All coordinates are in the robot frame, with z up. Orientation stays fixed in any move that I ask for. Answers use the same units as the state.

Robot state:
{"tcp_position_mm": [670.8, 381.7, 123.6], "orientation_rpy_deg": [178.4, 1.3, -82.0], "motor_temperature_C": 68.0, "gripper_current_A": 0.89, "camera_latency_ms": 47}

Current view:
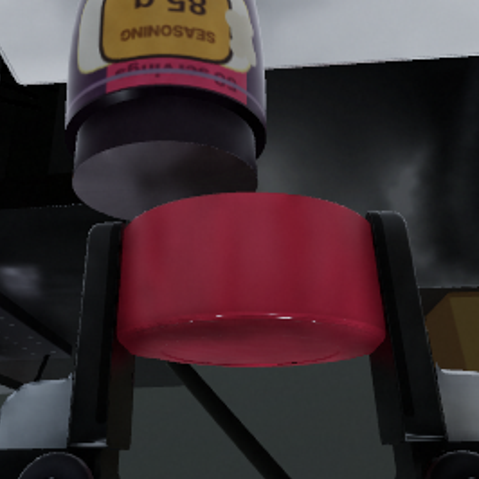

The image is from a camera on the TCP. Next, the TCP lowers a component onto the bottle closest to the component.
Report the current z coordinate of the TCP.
123.6
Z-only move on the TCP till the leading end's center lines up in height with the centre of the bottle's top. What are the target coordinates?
[670.8, 381.7, 107.1]
